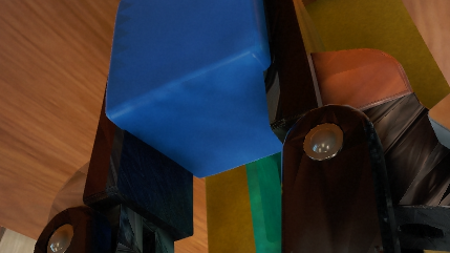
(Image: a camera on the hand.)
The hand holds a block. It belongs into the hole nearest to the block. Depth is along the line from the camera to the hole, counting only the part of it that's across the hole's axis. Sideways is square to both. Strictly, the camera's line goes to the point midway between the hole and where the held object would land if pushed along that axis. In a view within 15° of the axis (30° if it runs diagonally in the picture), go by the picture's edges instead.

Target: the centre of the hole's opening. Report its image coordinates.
(312, 166)

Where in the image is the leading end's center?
(250, 103)

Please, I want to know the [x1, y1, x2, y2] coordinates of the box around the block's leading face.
[194, 30, 324, 183]

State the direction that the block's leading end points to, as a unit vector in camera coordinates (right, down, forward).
[0.45, 0.49, 0.74]

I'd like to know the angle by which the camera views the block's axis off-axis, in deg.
42°

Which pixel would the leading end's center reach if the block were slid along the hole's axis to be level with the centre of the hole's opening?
(310, 166)

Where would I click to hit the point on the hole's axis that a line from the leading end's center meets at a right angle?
(252, 102)

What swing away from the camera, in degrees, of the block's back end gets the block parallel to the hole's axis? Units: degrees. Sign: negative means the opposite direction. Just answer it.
4

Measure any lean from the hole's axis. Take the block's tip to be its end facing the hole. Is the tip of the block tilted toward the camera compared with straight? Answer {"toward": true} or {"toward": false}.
{"toward": false}

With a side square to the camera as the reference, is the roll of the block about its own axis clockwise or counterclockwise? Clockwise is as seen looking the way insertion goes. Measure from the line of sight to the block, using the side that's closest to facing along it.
Clockwise

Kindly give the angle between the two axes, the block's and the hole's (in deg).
4°

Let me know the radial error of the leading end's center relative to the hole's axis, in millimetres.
0.4 mm
